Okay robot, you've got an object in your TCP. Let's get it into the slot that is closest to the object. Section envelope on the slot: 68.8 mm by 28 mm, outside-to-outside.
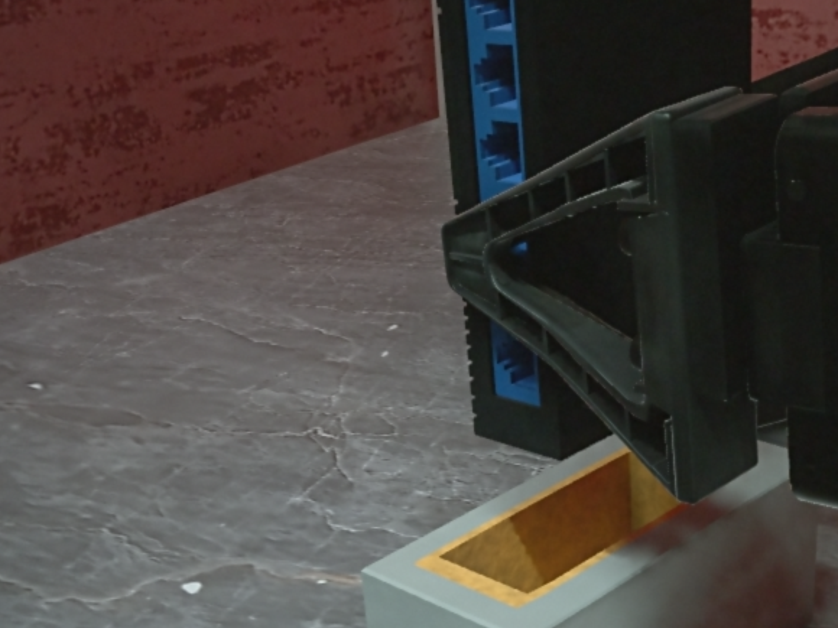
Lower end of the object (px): (615, 396)
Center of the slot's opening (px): (583, 517)
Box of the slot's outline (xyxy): [436, 451, 720, 595]
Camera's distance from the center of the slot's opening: 35.2 cm
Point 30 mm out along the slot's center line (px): (579, 398)
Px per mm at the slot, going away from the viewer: 2.0
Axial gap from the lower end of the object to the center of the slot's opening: 28.3 mm
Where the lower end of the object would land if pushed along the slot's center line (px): (618, 507)
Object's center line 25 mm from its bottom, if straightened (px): (613, 290)
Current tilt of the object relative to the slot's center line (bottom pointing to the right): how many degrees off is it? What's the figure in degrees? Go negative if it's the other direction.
1
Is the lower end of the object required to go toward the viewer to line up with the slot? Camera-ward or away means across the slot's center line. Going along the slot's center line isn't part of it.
Yes
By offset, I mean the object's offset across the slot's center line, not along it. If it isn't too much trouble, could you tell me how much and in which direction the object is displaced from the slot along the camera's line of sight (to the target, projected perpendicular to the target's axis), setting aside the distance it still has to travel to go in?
4.3 mm away from the camera
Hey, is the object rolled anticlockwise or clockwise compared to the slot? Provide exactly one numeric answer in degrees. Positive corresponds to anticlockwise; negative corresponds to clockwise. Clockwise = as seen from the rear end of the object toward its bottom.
0
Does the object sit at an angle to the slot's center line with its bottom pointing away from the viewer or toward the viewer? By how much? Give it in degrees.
Toward, 1°
